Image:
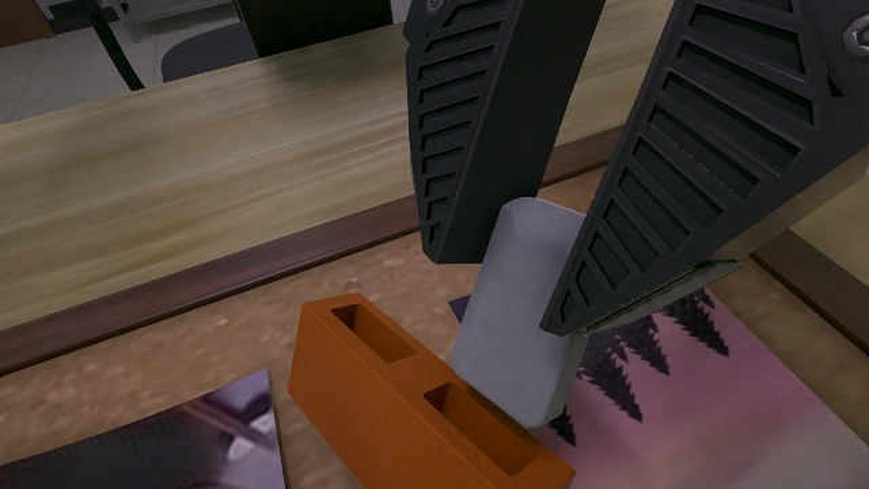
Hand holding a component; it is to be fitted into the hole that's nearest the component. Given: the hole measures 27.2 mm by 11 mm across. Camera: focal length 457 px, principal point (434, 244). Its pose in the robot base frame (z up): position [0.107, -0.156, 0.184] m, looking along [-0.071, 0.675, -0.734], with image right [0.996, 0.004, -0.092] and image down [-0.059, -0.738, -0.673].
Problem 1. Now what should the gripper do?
Swing the component's back end 5.7° toward the camera, pivoting on its leading end. Twist it 2.1° counterclockwise, as seen from its back end. Move the component 0.002 m left. Then slide it straight in.

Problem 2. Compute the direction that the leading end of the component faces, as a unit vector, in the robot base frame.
[-0.33, -0.52, -0.79]

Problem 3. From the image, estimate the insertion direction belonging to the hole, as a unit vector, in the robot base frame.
[-0.33, -0.44, -0.84]

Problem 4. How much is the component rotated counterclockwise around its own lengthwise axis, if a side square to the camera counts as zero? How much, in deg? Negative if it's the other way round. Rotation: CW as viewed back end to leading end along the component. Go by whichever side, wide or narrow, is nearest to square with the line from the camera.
-28.1

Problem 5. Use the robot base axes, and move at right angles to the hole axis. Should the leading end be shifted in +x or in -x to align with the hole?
-x

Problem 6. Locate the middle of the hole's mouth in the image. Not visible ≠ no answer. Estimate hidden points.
(478, 424)

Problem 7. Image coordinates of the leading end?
(499, 394)

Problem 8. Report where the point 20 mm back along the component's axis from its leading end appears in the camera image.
(527, 312)

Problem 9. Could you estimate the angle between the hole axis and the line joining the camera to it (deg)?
51.3°

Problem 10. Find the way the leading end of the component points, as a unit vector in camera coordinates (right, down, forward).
[-0.26, 0.93, 0.25]

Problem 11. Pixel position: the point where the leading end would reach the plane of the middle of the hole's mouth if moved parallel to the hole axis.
(487, 427)

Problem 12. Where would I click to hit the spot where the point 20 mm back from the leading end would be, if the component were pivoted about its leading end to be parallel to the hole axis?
(528, 316)
